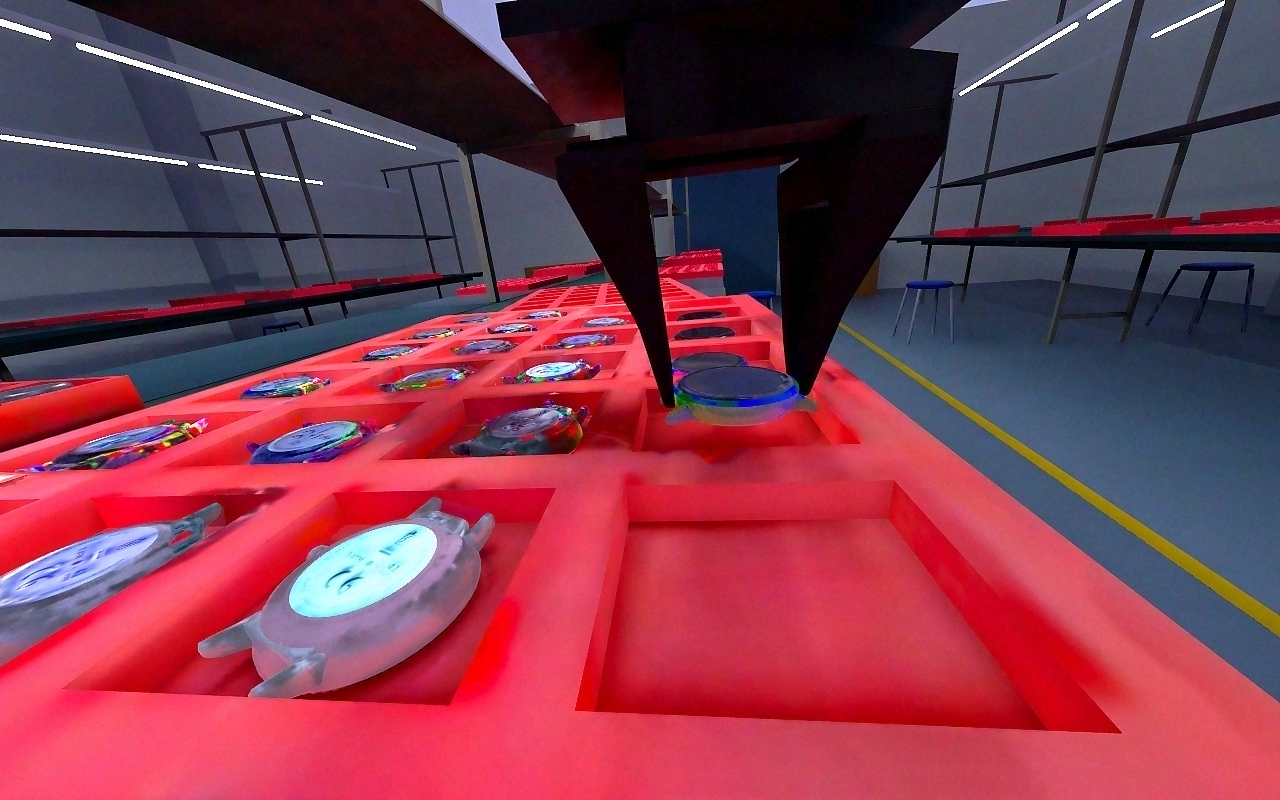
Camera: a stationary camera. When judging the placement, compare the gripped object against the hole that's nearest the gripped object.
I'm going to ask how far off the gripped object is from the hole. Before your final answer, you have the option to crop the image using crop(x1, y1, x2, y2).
crop(480, 180, 980, 680)
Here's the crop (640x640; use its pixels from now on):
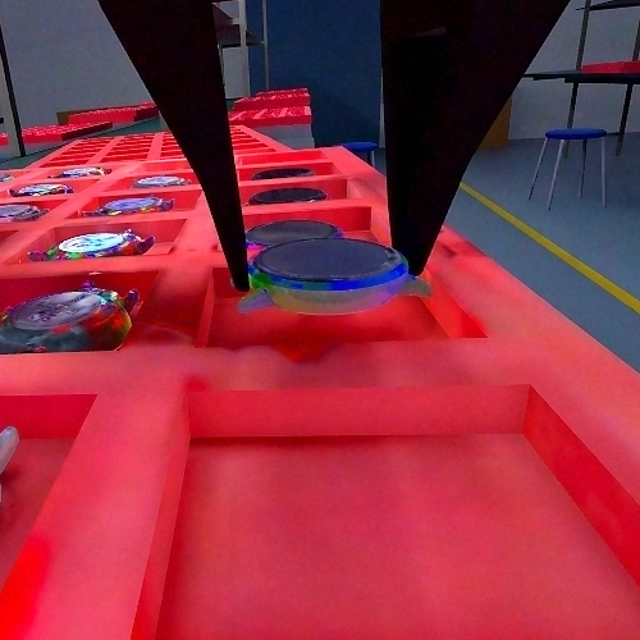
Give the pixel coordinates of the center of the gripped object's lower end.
[324, 294]
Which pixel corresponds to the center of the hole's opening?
[321, 296]
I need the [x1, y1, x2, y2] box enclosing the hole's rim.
[192, 257, 489, 348]
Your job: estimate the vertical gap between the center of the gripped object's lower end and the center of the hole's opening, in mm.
2 mm
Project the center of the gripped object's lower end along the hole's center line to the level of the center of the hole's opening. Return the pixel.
[324, 300]
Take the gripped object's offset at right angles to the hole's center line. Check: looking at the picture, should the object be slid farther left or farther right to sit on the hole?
Farther left
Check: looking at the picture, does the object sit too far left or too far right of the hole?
Too far right
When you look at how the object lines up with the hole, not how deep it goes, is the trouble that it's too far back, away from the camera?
No
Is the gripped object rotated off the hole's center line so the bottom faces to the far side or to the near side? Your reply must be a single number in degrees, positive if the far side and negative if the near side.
-1.0
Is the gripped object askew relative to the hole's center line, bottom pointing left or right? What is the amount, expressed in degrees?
Right, 0.1 degrees
